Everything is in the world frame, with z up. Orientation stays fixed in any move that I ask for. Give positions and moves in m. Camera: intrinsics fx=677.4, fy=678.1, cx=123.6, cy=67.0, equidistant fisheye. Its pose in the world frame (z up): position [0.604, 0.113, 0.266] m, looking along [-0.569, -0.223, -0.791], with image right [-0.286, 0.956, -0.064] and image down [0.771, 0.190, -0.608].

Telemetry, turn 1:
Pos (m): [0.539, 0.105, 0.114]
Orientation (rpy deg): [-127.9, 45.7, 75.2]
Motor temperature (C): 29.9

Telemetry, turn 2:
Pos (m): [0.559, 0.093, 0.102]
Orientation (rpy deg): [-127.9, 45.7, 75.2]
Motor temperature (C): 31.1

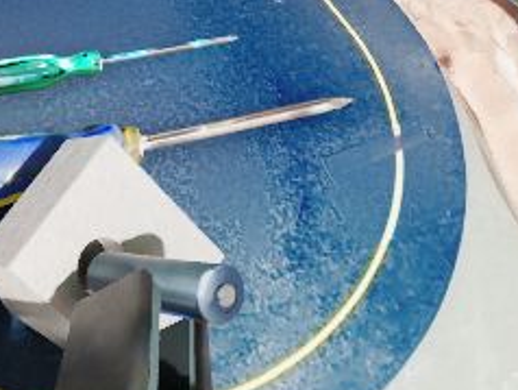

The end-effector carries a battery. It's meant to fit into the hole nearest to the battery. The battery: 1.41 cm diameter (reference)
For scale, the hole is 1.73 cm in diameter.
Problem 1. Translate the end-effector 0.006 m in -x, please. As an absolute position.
[0.553, 0.093, 0.102]
